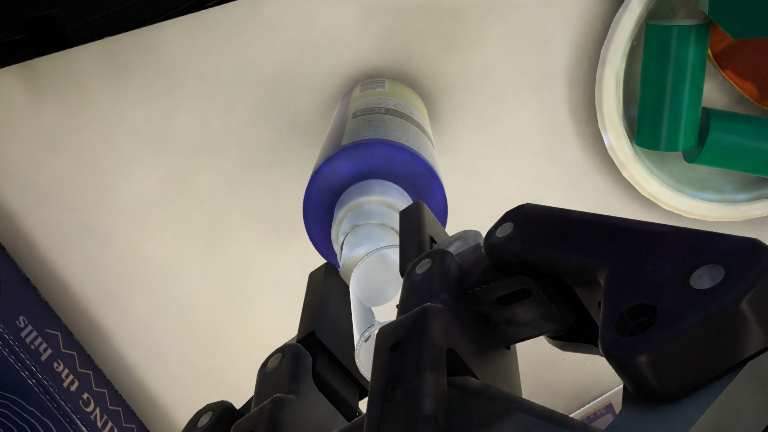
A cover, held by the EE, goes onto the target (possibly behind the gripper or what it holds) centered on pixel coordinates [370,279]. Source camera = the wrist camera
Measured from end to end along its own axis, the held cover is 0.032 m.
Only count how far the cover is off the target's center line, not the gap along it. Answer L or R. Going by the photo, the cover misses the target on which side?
R

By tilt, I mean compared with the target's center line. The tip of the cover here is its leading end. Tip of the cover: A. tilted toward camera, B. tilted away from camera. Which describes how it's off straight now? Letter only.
A

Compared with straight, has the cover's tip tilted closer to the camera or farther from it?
Closer to the camera.
